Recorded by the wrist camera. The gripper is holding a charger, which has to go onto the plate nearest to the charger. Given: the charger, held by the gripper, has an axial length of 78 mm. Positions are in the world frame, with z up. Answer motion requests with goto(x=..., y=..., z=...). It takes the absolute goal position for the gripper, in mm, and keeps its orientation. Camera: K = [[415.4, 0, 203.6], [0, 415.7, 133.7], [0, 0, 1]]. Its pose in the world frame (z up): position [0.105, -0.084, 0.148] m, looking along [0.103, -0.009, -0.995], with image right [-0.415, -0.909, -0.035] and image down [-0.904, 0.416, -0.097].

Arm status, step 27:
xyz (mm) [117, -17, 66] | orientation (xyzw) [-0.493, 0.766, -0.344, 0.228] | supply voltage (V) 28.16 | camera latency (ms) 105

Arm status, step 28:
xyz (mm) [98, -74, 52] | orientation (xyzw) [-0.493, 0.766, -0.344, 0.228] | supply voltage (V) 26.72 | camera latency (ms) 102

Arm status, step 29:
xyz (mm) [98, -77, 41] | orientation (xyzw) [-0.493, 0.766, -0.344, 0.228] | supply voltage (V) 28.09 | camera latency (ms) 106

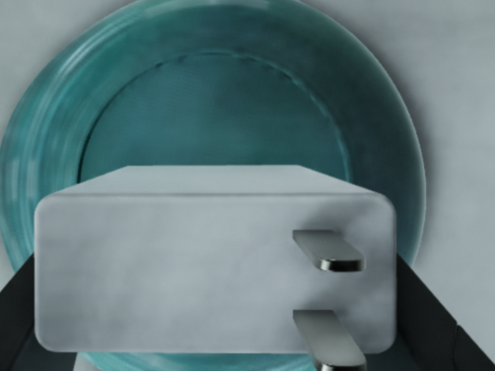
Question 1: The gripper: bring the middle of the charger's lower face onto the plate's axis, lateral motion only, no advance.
goto(x=103, y=-80, z=41)

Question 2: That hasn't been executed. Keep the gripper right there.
goto(x=98, y=-77, z=41)

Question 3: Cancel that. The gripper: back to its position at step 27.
goto(x=117, y=-17, z=66)
